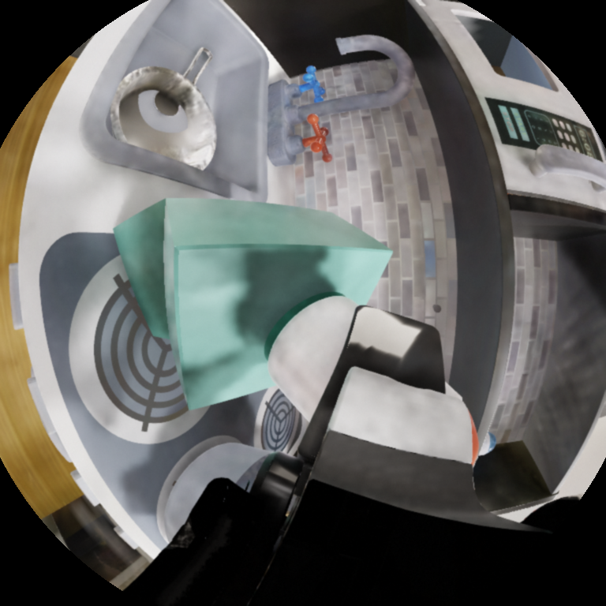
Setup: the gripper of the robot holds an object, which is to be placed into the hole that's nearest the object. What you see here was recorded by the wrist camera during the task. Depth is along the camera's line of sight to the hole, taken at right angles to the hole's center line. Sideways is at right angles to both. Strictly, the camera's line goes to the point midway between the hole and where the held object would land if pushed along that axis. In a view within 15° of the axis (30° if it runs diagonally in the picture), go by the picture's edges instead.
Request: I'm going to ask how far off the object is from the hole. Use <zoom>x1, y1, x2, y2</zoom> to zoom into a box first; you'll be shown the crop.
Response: <zoom>200, 220, 420, 440</zoom>
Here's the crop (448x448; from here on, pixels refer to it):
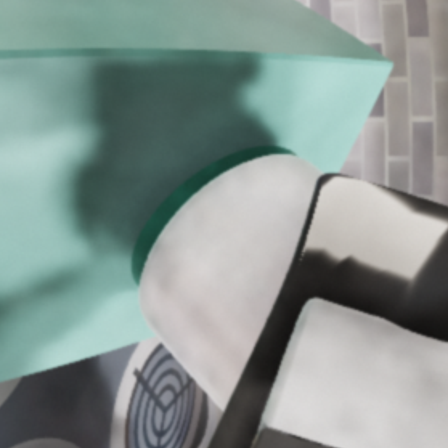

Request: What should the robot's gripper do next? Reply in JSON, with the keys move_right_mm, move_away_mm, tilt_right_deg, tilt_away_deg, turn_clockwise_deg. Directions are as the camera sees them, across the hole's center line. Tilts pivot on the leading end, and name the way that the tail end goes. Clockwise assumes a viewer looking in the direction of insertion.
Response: {"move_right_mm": 0.9, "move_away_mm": 11.0, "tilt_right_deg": -6, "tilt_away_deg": 3, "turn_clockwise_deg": 0}

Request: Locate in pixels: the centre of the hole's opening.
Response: (224, 229)

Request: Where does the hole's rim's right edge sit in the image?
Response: (303, 166)

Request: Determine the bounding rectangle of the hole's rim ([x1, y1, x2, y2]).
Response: [131, 146, 305, 297]

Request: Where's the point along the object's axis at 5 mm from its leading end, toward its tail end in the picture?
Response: (251, 266)

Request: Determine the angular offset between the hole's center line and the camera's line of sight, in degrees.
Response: 60°

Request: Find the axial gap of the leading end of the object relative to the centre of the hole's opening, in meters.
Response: 0.0095 m

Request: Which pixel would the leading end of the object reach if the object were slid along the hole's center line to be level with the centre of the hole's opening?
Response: (201, 207)

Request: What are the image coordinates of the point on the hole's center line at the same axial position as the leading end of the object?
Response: (253, 265)

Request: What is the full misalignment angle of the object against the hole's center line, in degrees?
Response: 7°
